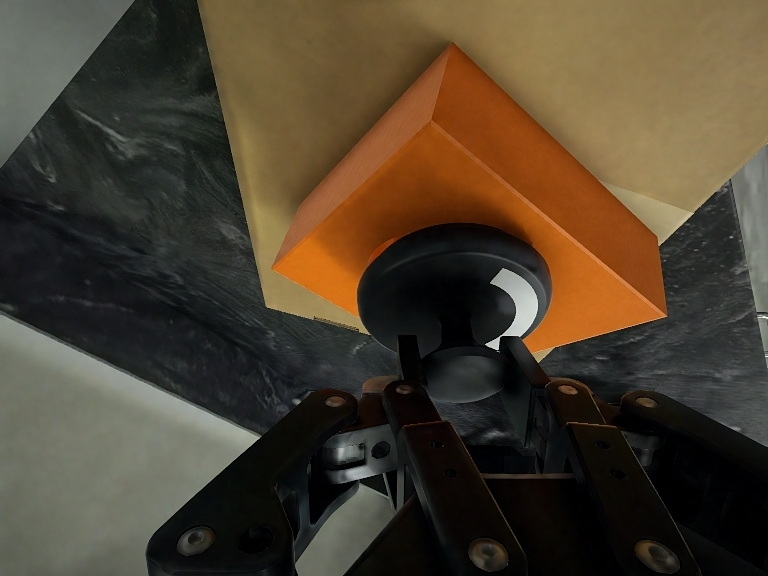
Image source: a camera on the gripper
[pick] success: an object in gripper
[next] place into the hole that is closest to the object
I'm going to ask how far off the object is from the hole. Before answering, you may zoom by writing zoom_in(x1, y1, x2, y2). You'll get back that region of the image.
zoom_in(360, 80, 700, 420)
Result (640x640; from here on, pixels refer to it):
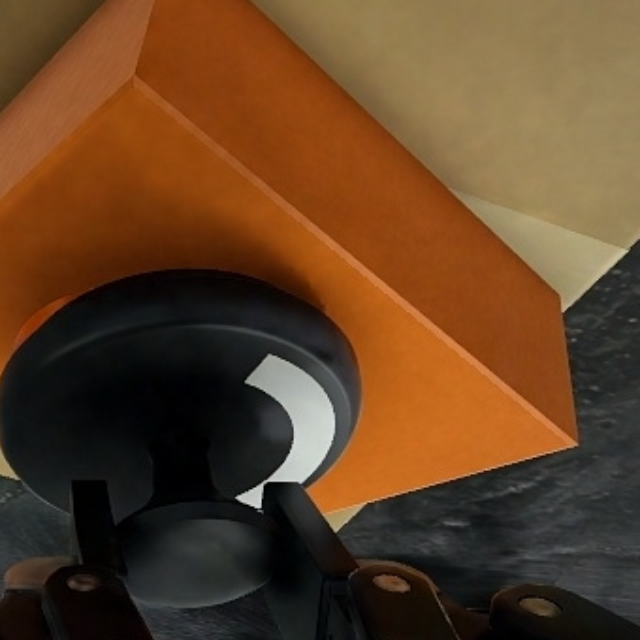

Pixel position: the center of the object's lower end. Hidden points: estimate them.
(170, 385)

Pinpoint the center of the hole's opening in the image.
(165, 391)

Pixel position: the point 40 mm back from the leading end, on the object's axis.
(191, 548)

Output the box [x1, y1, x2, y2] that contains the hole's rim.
[12, 284, 332, 472]

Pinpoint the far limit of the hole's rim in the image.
(152, 467)

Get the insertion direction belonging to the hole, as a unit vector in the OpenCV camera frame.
[0.22, -0.82, 0.53]

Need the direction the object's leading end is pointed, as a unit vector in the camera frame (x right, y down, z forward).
[0.00, -0.76, 0.64]

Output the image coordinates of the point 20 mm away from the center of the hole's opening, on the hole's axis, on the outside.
(152, 462)

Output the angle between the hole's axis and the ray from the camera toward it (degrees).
56°

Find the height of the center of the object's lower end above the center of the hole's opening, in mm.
10.6 mm

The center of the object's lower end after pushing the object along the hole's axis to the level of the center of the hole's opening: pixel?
(177, 347)

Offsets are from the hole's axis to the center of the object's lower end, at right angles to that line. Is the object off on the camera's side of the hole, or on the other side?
the camera's side

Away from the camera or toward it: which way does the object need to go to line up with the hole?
away

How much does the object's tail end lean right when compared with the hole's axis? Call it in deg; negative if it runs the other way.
13

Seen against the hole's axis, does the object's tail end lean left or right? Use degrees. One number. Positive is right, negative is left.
13

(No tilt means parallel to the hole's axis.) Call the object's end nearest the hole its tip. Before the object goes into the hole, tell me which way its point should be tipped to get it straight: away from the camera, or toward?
Toward

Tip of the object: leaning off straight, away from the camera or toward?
Away
